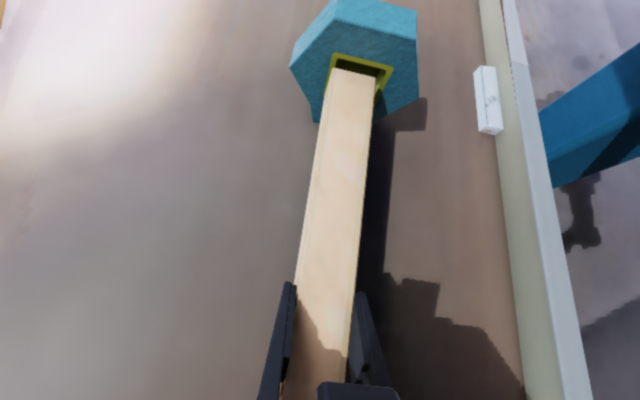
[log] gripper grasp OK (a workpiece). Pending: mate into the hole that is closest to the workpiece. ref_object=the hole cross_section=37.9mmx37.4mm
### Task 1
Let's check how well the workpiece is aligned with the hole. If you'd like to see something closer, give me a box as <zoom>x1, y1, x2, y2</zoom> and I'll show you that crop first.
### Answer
<zoom>260, 30, 480, 250</zoom>
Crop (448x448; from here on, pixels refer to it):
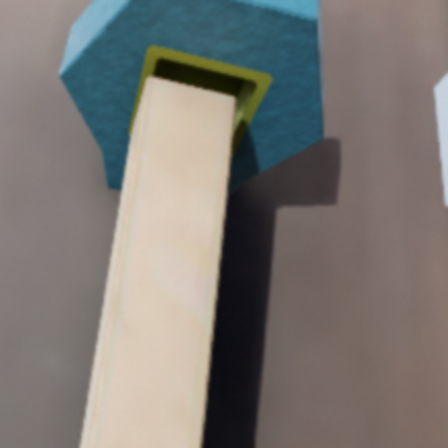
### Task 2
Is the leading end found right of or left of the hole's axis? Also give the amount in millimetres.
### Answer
4.6 mm left
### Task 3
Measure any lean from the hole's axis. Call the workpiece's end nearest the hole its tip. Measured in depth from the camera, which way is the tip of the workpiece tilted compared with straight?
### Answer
Toward the camera
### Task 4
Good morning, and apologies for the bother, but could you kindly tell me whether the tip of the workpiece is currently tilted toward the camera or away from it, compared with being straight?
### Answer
Toward
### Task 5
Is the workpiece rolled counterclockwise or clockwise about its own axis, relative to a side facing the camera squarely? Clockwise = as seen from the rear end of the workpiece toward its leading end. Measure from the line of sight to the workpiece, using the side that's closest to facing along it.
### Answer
Clockwise
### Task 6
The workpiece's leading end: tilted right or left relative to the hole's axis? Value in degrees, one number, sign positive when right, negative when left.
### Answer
-1
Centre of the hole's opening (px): (193, 109)
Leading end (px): (180, 116)
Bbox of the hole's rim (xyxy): [138, 56, 258, 153]
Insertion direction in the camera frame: [0.15, -0.92, 0.35]
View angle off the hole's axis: 45°
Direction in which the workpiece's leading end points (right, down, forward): [0.14, -0.95, 0.28]
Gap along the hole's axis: 4.5 mm
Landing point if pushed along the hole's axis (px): (182, 107)
